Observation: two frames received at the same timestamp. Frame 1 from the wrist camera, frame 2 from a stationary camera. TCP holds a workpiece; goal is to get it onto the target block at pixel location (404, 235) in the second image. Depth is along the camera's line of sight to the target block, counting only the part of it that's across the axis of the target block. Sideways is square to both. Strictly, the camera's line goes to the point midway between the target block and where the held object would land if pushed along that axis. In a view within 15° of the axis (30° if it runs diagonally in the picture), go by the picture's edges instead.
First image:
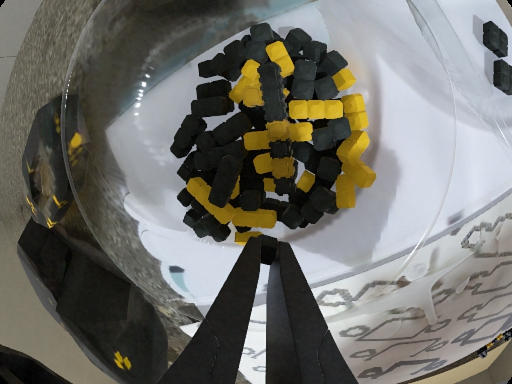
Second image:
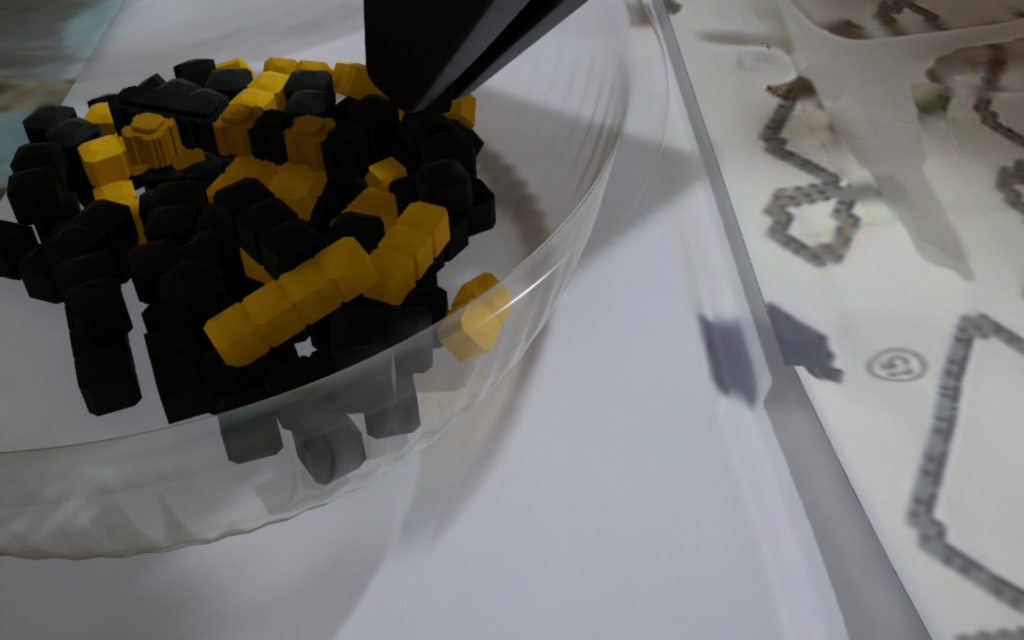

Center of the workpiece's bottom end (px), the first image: (265, 244)
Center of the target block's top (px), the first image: (251, 221)
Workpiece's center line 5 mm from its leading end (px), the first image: (265, 252)
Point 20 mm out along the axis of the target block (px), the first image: (237, 244)
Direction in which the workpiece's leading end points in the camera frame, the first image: [0.01, -0.41, 0.91]
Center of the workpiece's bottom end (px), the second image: (420, 105)
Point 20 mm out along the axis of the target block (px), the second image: (391, 135)
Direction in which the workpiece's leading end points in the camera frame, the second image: [-0.14, 0.85, 0.51]
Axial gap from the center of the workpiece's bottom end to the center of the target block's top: 19 mm
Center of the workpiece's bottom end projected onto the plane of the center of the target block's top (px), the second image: (429, 198)
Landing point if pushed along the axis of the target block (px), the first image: (274, 221)
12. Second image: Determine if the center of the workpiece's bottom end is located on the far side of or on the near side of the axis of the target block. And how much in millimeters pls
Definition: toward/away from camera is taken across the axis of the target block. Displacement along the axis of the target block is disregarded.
10 mm to the far side
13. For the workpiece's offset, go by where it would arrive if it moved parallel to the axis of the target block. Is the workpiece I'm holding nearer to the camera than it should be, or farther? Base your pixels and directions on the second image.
It's farther than it should be.
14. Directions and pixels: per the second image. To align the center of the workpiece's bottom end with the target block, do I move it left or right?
Left
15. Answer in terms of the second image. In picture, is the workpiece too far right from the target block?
Yes
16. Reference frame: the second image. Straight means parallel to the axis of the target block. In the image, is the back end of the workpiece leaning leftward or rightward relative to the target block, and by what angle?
Rightward, 11°
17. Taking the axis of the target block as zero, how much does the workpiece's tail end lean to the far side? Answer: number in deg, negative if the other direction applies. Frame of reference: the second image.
10
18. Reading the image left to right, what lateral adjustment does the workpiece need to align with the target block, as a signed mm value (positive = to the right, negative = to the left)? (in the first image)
-10 mm
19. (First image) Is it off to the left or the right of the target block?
right
